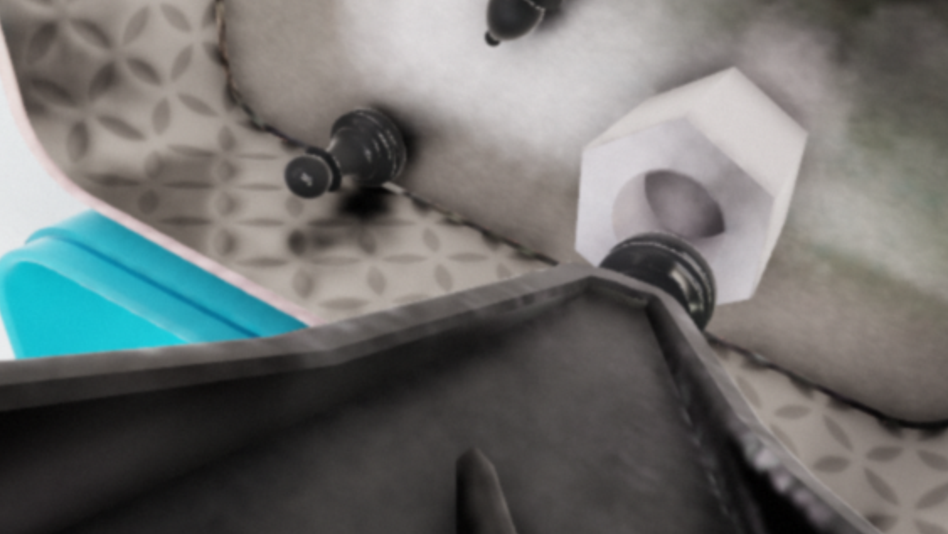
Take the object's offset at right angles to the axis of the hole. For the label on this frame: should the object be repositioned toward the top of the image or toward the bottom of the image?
Top
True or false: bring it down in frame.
False
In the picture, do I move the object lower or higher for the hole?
Move it higher in the picture.
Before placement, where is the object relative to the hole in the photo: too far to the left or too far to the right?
It's too far to the right.
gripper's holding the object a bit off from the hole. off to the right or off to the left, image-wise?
to the right
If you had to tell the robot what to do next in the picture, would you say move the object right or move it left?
I'd say move it left.
